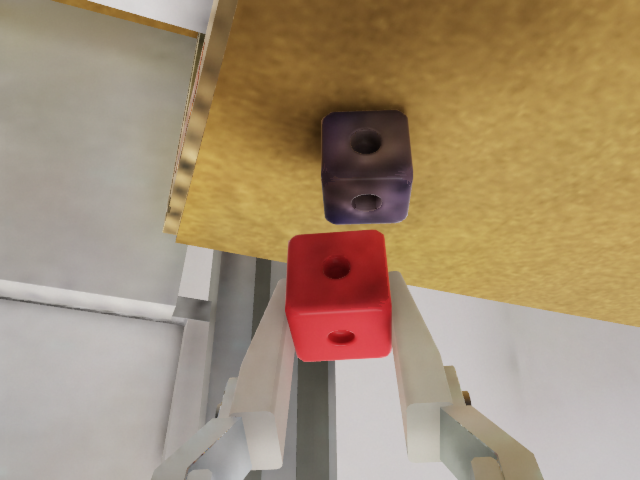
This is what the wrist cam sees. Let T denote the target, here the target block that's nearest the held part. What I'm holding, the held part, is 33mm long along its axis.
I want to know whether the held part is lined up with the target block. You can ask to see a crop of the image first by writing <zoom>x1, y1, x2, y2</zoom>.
<zoom>190, 150, 460, 420</zoom>
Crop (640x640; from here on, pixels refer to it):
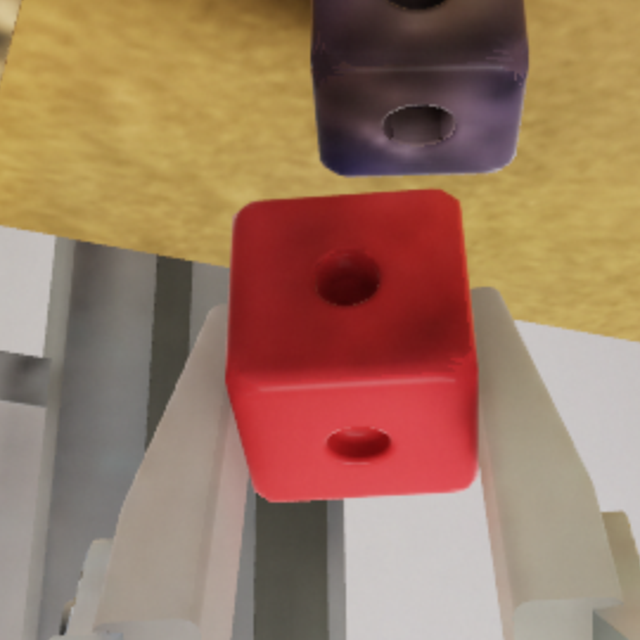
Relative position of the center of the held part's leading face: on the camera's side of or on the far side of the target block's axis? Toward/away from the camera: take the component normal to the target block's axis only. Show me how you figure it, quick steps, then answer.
Leading end at (352, 257), target block at (419, 127)
Gap along the axis ≈ 24.9 mm
Pushed straight on, it lands at (350, 123)
Its miss has a component of 6.8 px towards the camera
Scale that way ≈ 3.42 px/mm
Offset = 6.8 / 3.42 = 2.0 mm
So: Camera's side
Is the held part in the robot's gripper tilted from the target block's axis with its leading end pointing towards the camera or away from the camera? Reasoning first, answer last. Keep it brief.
Leading end at (352, 257)
30 mm back along its center line: (358, 425)
If it were straight, that would be at (355, 443)
The difference has a component of 13.8 px towards the camera
At about 2.55 px/mm, that's 13.8 / 2.55 = 5.4 mm
Its back end leans asin(5.4 / 30) = 10° that way, so its leading end points away from the camera
So: Away
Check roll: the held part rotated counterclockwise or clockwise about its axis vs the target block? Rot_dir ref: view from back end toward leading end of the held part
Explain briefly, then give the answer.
Across its leading end, its midline runs from (248, 264) to (458, 250)
Matched to the target block, that would run from (247, 262) to (458, 253)
So it's rolled about 2° counterclockwise
So: Counterclockwise
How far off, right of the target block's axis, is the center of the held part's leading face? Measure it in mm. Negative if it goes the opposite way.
-11.3
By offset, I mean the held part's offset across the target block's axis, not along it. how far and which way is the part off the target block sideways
11.3 mm left
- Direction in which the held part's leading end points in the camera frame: [0.00, -0.76, 0.65]
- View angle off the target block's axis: 56 degrees
